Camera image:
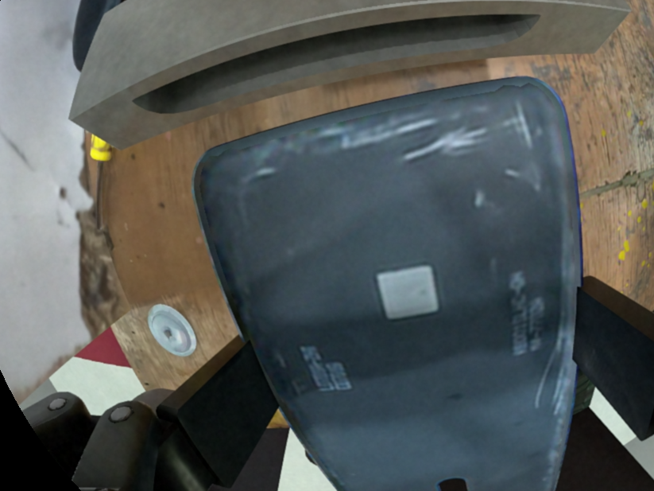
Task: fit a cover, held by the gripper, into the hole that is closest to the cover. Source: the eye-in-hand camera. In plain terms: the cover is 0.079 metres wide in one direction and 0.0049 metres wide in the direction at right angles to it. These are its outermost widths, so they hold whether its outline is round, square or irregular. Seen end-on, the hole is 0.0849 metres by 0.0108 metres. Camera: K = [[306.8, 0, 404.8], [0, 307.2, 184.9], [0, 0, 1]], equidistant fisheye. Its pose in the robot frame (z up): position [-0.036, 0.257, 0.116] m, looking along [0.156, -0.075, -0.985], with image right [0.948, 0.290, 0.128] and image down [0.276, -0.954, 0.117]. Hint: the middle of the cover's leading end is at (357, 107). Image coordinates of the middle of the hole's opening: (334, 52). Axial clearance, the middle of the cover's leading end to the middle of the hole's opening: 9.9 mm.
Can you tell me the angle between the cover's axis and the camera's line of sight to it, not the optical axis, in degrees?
80
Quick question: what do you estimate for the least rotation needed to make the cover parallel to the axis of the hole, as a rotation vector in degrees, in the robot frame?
[-18, -10, 1]
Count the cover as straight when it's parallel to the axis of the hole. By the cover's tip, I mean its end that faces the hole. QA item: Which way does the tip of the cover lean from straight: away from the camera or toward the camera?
The tip leans 21° toward the camera.
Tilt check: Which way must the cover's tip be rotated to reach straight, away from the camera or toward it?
The tip must be rotated 21° away from the camera.
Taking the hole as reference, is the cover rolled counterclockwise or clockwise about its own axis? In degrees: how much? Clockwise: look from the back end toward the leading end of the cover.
9 deg counterclockwise
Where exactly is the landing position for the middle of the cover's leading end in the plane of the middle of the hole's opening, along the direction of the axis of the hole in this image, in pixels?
(348, 66)
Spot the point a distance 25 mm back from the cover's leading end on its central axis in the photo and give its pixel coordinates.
(385, 237)
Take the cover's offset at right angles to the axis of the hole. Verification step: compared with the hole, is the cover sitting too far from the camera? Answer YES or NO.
YES
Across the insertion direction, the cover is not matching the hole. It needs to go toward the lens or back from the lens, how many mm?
Toward the lens, 5.1 mm.
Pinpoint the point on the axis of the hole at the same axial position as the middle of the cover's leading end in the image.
(341, 95)
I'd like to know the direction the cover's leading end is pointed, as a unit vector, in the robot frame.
[-0.48, 0.88, -0.03]
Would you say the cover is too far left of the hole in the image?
No
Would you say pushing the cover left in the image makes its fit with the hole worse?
No
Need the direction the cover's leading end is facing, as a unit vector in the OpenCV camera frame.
[-0.21, -0.97, -0.11]
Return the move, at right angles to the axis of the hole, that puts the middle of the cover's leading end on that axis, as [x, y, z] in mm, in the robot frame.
[-2.8, 0.7, 4.8]
